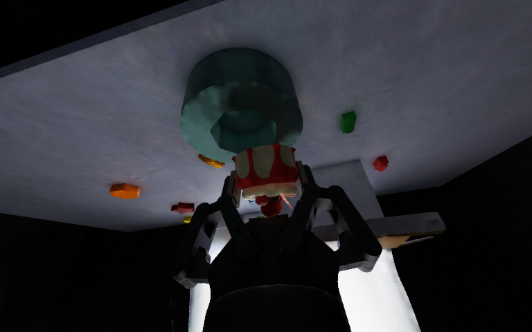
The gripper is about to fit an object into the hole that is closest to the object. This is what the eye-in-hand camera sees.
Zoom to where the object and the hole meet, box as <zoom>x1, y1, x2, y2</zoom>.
<zoom>180, 100, 340, 260</zoom>
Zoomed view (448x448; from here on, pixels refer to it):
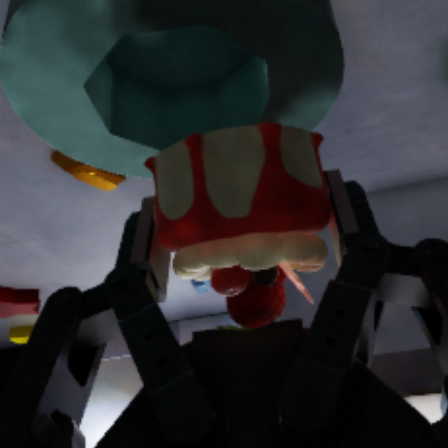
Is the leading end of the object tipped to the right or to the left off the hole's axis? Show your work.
Leading end at x=233, y=155
50 mm back along its center line: x=252, y=285
If it were straight, that would be at x=246, y=278
The difference has a component of 7.7 px to the right
At about 2.83 px/mm, that's 7.7 / 2.83 = 2.7 mm
Its back end leans asin(2.7 / 50) = 3° that way, so its leading end points to the left
So: left
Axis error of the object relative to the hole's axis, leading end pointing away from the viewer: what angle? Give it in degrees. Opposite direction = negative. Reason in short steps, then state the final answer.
If it were straight, the object would be seen about 57° from end-on
It's seen about 74° from end-on
Its back end leans 74 - 57 = 17° away from the viewer, so its leading end points toward the viewer
So: -17
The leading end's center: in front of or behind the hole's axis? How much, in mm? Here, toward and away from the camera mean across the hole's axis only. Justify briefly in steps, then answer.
Leading end at x=233, y=155, hole at x=180, y=98
Gap along the axis ≈ 19.4 mm
Pushed straight in, it lands at x=229, y=115
Its miss has a component of 20.5 px away from the viewer
Scale that way ≈ 1.6 px/mm
Offset = 20.5 / 1.6 = 12.8 mm
So: 12.8 mm behind
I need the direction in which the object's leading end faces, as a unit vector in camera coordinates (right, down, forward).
[-0.14, -0.97, 0.22]
